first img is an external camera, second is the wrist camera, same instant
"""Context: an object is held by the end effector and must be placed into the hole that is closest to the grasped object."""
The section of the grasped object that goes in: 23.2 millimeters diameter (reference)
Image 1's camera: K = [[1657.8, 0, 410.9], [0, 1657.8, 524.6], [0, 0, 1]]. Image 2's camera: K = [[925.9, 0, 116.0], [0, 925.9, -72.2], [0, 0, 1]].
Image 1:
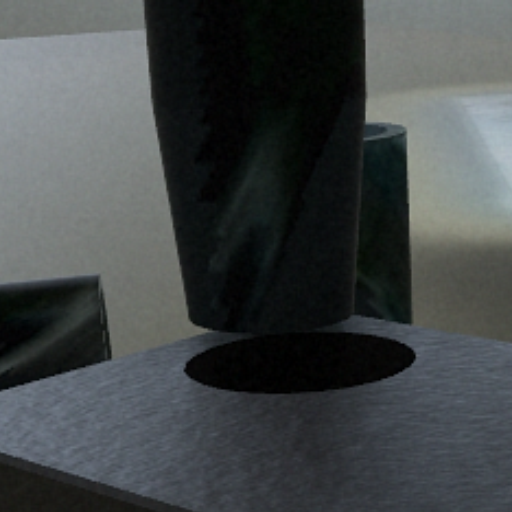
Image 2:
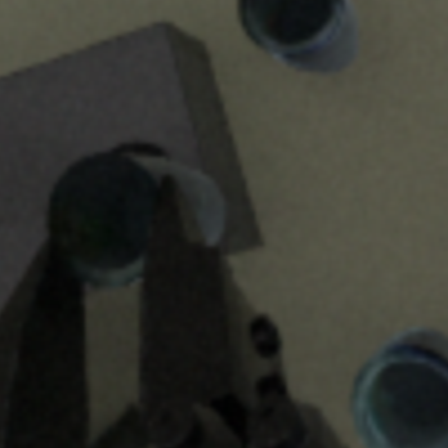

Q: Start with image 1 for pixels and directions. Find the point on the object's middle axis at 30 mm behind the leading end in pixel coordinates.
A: (256, 41)

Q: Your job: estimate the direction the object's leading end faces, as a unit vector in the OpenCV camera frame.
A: [0.02, 0.94, 0.35]

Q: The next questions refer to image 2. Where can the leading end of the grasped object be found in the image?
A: (186, 211)

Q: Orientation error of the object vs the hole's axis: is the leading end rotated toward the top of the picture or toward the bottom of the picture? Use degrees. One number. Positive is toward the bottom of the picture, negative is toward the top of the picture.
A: -1

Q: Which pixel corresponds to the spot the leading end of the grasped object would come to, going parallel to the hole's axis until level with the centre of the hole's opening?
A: (189, 211)

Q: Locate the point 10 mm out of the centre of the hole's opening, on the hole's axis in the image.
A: (121, 193)

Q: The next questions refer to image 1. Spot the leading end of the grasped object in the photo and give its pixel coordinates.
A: (271, 314)

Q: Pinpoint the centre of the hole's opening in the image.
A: (300, 360)

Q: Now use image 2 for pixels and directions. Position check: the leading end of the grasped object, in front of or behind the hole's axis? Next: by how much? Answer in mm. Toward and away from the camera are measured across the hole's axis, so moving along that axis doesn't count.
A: in front, 13.2 mm

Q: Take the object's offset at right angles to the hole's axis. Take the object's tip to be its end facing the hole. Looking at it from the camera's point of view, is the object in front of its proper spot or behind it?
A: front

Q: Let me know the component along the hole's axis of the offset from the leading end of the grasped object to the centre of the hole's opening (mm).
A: 2.0 mm

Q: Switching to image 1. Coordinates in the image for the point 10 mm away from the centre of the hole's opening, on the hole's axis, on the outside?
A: (294, 268)

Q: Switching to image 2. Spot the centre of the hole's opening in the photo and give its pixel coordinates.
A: (136, 194)

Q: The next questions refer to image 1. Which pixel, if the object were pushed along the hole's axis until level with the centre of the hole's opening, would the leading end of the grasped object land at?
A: (272, 331)
